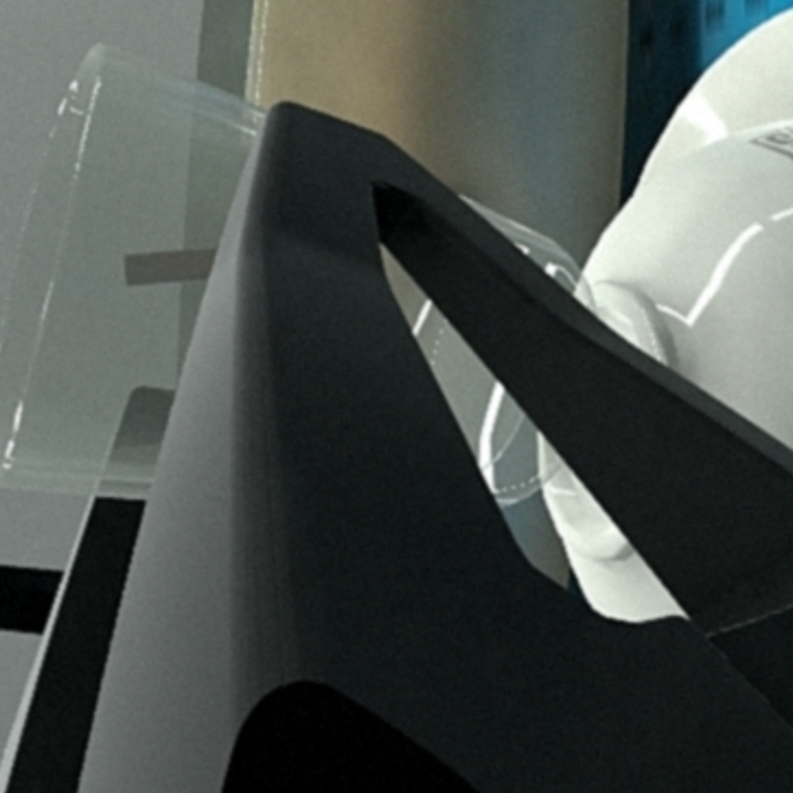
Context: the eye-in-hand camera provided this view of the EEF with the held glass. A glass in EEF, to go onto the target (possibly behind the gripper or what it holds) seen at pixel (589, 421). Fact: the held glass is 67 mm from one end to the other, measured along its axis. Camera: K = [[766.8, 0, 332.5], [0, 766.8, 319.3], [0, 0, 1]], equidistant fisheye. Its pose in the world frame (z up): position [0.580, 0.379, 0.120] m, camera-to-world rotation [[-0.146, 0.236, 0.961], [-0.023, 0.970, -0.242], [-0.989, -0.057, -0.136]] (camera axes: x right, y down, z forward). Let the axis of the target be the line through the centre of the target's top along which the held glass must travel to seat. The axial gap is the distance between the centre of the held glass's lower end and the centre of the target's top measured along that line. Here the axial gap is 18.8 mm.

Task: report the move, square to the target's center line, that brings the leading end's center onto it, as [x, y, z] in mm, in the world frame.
[9.3, 5.9, 0.0]

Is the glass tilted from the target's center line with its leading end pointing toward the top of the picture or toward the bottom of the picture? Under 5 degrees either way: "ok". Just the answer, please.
Down

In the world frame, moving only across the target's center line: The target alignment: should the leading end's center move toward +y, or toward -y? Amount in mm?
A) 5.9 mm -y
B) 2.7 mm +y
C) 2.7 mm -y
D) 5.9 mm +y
D

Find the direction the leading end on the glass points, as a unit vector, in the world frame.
[0.38, 0.07, -0.92]

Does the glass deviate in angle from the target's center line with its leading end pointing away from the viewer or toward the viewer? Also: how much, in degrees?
Away, 21 degrees

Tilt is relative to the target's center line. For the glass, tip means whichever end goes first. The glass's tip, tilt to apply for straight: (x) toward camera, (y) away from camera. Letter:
x

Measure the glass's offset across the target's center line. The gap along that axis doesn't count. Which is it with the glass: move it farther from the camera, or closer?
Move it farther from the camera, 8.3 mm.

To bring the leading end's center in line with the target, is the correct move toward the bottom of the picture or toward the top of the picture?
Down

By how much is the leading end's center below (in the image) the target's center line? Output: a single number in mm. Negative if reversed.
-7.3

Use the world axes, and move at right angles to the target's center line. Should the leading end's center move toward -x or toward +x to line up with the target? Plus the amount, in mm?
+x, 9.3 mm
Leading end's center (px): [503, 372]
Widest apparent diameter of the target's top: 280 px
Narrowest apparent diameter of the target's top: 129 px
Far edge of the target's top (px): [534, 417]
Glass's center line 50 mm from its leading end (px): [172, 293]
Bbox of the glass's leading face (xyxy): [421, 240, 607, 508]
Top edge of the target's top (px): [592, 280]
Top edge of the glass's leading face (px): [518, 241]
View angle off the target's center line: 63 degrees
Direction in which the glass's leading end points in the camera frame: [0.86, 0.21, 0.47]
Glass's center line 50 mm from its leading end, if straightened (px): [150, 354]
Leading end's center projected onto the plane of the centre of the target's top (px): [615, 376]
